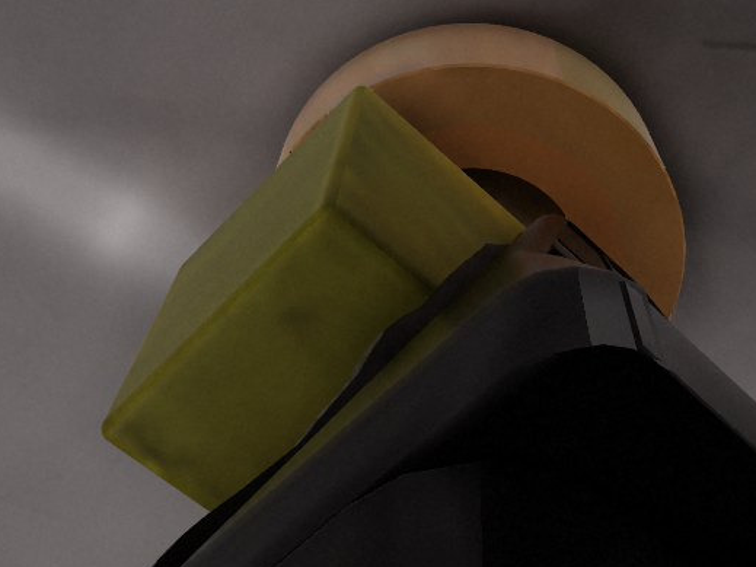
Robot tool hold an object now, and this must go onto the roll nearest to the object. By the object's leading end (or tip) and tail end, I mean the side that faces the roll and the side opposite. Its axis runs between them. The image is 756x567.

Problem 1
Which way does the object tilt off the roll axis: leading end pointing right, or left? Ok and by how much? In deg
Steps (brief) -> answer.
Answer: Leading end at (466, 342)
10 mm back along its center line: (466, 396)
If it were straight, that would be at (468, 397)
The difference has a component of 1.2 px left
At about 9.78 px/mm, that's 1.2 / 9.78 = 0.1 mm
Its tail end leans asin(0.1 / 10) = 1° that way, so its leading end points right
Answer: 1 degree right
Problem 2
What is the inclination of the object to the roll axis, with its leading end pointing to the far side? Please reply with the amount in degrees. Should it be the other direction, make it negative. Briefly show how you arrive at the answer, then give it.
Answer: Leading end at (466, 342)
10 mm back along its center line: (466, 396)
If it were straight, that would be at (468, 397)
The difference has a component of 1.1 px to the near side
At about 8.01 px/mm, that's 1.1 / 8.01 = 0.1 mm
Its tail end leans asin(0.1 / 10) = 1° that way, so its leading end points to the far side
Answer: 1
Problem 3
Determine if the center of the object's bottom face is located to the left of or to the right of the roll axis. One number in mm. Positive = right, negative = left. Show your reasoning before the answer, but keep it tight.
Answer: Leading end at (466, 342), roll at (470, 268)
Gap along the axis ≈ 11.5 mm
Pushed straight on, it lands at (464, 289)
Its miss has a component of 7.2 px left
Scale that way ≈ 8.33 px/mm
Offset = 7.2 / 8.33 = 0.9 mm
Answer: -0.9
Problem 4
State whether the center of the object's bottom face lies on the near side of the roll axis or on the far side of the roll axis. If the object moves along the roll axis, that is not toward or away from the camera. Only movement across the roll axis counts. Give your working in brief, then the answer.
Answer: Leading end at (466, 342), roll at (470, 268)
Gap along the axis ≈ 11.5 mm
Pushed straight on, it lands at (464, 289)
Its miss has a component of 20.1 px to the far side
Scale that way ≈ 7.22 px/mm
Offset = 20.1 / 7.22 = 2.8 mm
Answer: Far side
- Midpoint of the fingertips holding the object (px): (475, 371)
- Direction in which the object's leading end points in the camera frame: [0.01, -0.42, 0.91]
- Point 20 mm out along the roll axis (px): (475, 365)
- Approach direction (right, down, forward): [0.00, -0.44, 0.90]
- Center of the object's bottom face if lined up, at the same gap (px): (473, 321)
